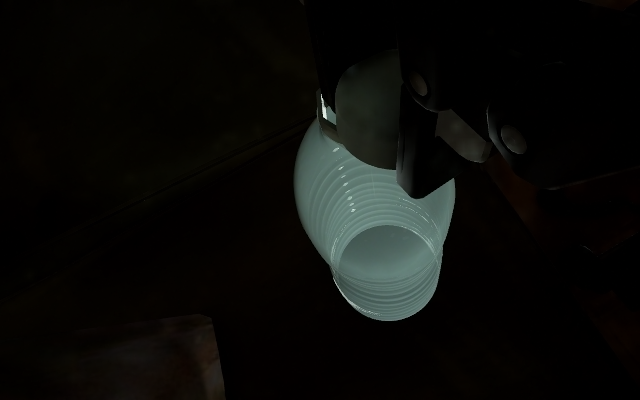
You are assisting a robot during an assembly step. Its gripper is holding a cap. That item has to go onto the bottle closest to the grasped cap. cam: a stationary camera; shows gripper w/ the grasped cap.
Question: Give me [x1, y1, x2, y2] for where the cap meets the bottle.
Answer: [220, 0, 490, 270]
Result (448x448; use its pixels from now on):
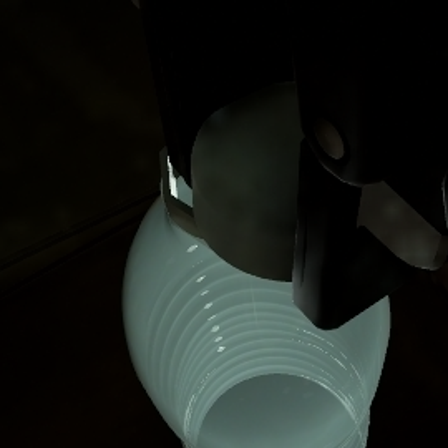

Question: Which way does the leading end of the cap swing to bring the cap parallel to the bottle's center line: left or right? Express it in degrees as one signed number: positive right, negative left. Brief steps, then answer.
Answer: Leading end at (288, 203)
10 mm back along its center line: (293, 158)
If it were straight, that would be at (285, 165)
The difference has a component of 8.8 px right
At about 7.09 px/mm, that's 8.8 / 7.09 = 1.2 mm
Its upper end leans asin(1.2 / 10) = 7° that way, so its leading end points left
Final answer: 7

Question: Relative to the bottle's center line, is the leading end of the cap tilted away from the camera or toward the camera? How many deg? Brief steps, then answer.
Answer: If it were straight, the cap would be seen about 33° from end-on
It's seen about 40° from end-on
Its upper end leans 40 - 33 = 7° away from the camera, so its leading end points toward the camera
Final answer: toward, 7 degrees

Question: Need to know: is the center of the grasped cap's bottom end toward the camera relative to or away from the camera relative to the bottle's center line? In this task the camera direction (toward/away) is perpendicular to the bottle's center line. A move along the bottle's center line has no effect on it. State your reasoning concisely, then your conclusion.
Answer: Leading end at (288, 203), bottle at (227, 163)
Gap along the axis ≈ 5.0 mm
Pushed straight on, it lands at (289, 220)
Its miss has a component of 66.1 px toward the camera
Scale that way ≈ 5.1 px/mm
Offset = 66.1 / 5.1 = 13.0 mm
Final answer: toward

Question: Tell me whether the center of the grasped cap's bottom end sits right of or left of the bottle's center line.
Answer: right

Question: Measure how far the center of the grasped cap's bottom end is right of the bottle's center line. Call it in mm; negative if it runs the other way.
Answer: 8.7

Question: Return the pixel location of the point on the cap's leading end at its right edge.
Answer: (384, 196)

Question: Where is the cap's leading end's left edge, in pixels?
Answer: (192, 210)

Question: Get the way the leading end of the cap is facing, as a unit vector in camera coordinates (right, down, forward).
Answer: [0.06, 0.51, 0.86]

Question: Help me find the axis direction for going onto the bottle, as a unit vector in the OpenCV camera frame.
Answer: [0.18, 0.40, 0.90]

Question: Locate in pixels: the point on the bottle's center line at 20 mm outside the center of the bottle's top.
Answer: (213, 81)

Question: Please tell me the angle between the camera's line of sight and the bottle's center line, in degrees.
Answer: 36 degrees
